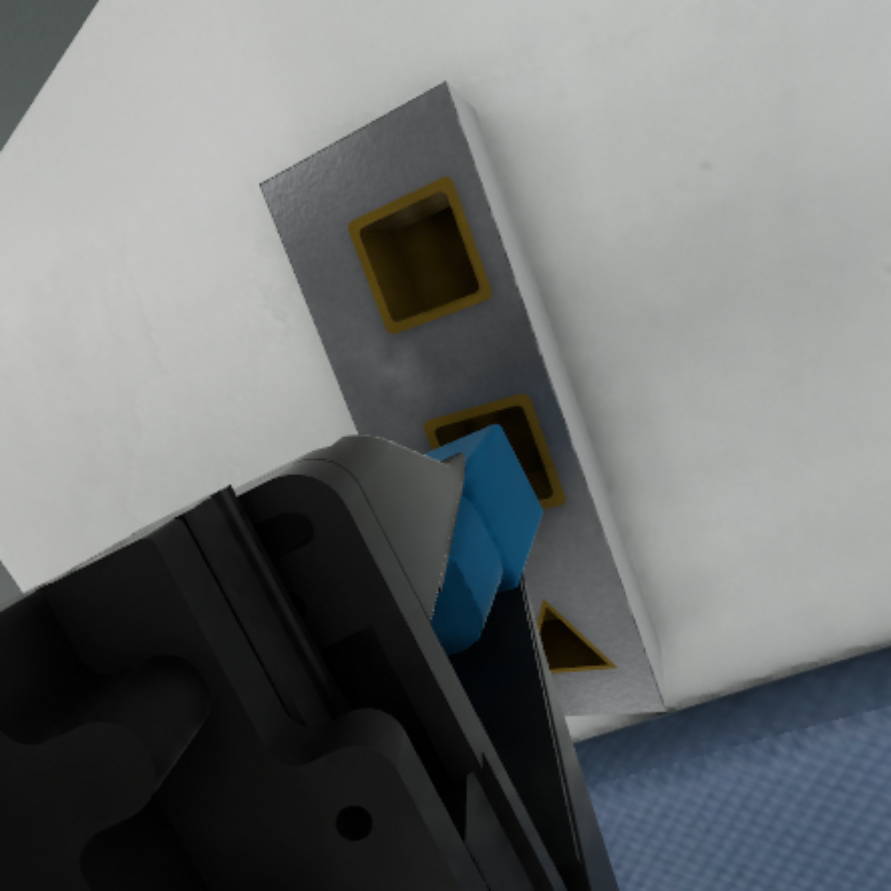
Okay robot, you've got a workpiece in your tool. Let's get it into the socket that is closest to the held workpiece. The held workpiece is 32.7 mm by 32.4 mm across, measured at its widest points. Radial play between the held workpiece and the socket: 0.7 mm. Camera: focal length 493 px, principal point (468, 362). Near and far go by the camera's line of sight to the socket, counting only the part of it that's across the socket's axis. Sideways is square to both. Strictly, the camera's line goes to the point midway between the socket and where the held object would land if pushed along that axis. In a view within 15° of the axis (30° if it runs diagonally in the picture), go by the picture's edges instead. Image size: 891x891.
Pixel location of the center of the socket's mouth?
(492, 461)
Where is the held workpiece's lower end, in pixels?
(478, 484)
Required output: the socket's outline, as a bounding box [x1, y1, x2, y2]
[433, 403, 555, 515]
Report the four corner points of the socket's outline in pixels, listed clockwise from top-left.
(433, 428), (521, 403), (555, 496), (466, 515)
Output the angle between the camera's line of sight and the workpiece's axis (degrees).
29
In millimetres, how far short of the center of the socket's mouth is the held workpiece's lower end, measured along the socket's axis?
14 mm
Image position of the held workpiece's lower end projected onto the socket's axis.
(482, 479)
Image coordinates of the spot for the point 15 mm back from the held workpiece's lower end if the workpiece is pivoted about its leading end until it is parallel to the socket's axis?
(464, 507)
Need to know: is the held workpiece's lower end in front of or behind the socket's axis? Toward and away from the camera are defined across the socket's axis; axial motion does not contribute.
Behind
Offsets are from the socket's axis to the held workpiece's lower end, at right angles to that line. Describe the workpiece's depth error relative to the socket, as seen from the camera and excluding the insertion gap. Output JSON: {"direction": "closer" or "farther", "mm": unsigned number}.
{"direction": "farther", "mm": 2}
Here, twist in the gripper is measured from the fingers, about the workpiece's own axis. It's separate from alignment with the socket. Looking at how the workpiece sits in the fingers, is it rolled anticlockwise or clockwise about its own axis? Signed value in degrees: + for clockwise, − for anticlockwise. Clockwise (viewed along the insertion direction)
-1
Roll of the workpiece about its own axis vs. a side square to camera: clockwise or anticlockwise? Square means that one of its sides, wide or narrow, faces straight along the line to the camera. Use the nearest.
Clockwise
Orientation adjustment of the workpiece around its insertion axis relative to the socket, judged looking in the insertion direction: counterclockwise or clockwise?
clockwise
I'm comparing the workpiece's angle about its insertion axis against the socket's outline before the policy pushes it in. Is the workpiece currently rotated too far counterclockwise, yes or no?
Yes.
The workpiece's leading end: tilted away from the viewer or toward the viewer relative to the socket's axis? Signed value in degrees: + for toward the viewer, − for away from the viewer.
-1
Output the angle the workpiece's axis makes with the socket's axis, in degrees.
1
